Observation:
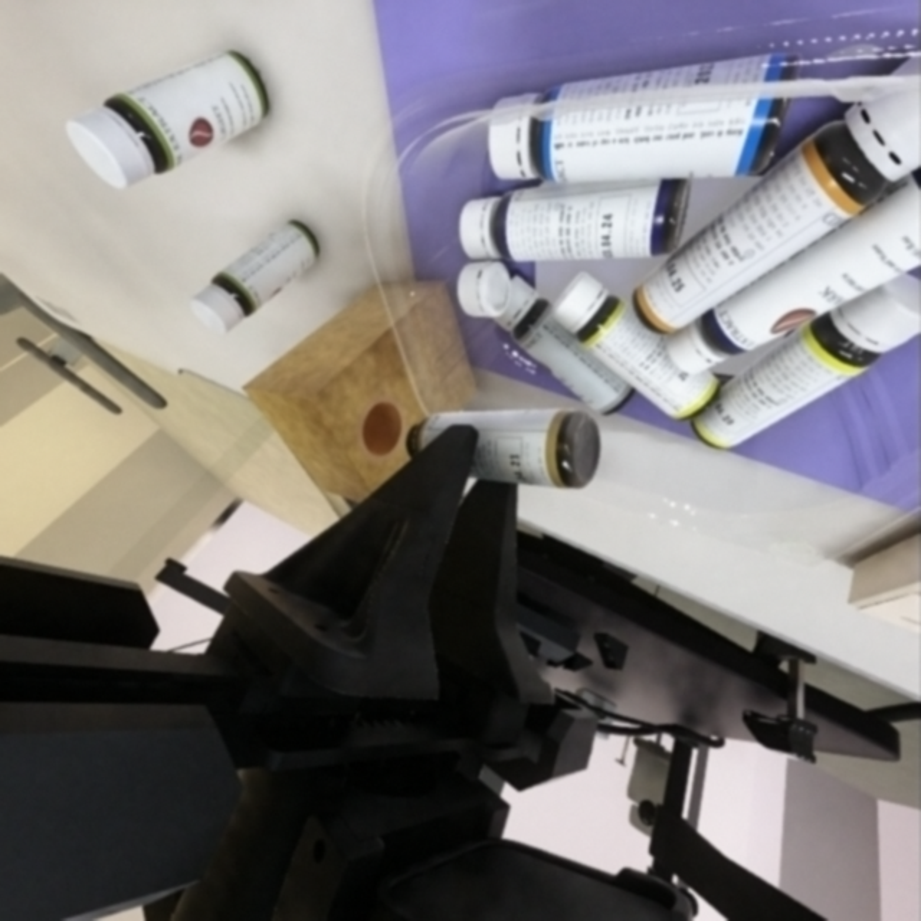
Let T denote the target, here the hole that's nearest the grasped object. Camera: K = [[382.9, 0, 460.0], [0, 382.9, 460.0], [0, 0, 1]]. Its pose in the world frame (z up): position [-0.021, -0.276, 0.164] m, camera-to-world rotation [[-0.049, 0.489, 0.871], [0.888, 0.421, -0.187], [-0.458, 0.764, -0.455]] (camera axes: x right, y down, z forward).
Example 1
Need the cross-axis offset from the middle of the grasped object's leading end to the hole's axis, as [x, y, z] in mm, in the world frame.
[10.4, 4.4, -10.5]

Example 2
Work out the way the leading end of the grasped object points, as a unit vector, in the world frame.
[0.58, -0.82, 0.00]

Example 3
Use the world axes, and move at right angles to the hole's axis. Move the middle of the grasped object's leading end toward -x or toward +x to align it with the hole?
+x

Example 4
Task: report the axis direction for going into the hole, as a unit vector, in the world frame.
[0.39, -0.92, 0.00]

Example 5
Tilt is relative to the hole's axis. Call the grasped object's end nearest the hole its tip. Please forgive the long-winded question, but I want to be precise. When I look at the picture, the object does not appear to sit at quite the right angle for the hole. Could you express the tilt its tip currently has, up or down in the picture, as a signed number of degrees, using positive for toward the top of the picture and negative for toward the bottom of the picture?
-7°

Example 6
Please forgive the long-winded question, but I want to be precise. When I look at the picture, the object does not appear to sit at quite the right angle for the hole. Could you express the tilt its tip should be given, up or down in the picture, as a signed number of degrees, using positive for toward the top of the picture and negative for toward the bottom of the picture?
+7°

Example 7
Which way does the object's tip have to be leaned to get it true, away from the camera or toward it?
Toward

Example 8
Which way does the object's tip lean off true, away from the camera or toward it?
Away

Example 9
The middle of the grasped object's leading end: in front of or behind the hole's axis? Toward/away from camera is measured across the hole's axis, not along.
in front

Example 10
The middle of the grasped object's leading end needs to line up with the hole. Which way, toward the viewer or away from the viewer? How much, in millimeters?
15 mm away

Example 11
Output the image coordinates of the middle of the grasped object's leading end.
(420, 442)

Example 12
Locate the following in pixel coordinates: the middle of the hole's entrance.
(383, 429)

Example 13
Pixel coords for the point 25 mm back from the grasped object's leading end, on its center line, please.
(467, 444)

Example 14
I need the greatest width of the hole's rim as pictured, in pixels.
55

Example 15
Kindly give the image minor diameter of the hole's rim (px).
38

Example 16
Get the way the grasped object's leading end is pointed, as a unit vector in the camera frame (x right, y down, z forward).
[-0.75, -0.06, 0.66]

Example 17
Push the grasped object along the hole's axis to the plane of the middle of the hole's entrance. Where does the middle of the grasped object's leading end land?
(359, 429)

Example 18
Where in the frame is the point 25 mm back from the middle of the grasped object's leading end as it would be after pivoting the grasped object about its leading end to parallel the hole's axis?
(473, 454)
